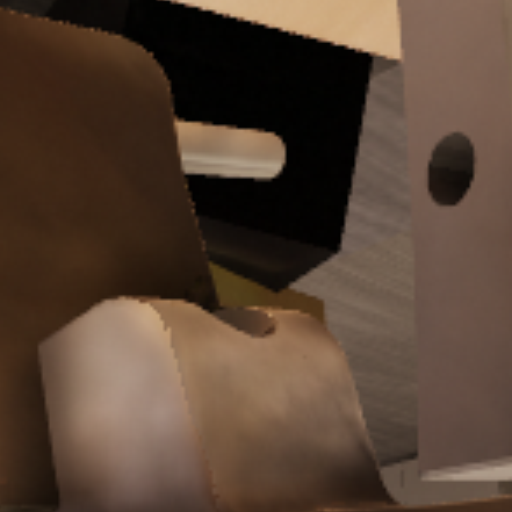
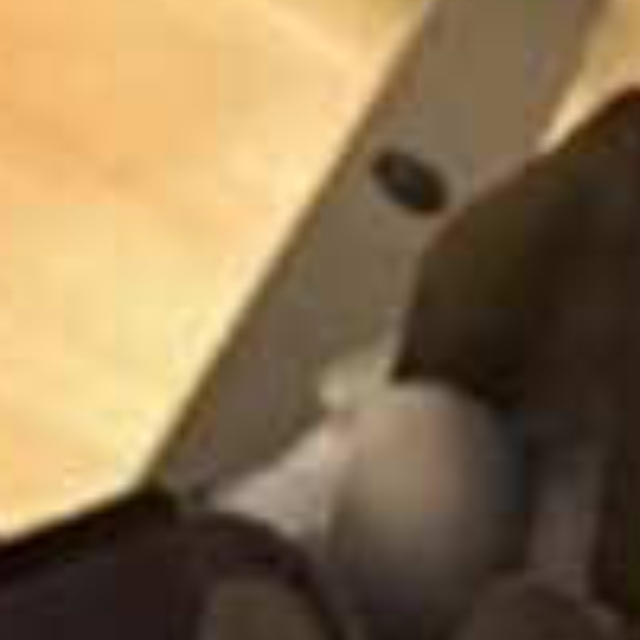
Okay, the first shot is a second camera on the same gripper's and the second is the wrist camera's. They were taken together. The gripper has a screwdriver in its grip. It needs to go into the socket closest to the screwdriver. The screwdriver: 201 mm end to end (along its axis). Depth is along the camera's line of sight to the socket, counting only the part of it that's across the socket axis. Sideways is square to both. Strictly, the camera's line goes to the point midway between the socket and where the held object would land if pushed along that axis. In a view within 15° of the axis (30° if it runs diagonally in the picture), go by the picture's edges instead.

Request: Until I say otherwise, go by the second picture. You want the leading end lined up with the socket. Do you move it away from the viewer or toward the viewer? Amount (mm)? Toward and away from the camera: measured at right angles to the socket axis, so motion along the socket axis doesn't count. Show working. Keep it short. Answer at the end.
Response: The second picture: leading end at [341, 394], socket at [215, 531]
The first picture: leading end at [271, 156], socket at [450, 169]
Let g be the gap along the axis, d the offset away from the second picture's camera, and s the offset to the right in the second picture
s ≈ 1.0 mm
In the second picture it looks 13.2 mm out along the axis: 0.67 g + 0.74 d = 13.2
In the first picture it looks 2.1 mm across the axis (down is positive): -0.95 d - 0.32 s = 2.1
Solving: g = 22.5 mm, d = -2.5 mm
=> 2.5 mm away

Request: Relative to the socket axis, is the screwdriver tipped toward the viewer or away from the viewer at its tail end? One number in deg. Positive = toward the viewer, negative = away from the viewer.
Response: 10

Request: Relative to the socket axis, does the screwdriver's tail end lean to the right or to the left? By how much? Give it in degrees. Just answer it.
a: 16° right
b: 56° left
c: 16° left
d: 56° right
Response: a

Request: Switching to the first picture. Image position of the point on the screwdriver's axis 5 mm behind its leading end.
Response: [233, 152]

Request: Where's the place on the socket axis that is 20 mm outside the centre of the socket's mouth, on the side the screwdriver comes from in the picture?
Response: [288, 137]

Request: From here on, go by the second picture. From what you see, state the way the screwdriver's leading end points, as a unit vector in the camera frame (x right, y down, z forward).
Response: [-0.54, 0.46, 0.70]

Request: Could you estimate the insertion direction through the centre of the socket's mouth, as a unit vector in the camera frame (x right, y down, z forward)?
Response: [-0.42, 0.72, 0.55]

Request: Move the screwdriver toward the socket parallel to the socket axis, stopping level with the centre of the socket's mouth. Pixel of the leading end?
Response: [210, 557]

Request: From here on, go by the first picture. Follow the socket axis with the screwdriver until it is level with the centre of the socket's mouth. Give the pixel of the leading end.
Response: [456, 190]
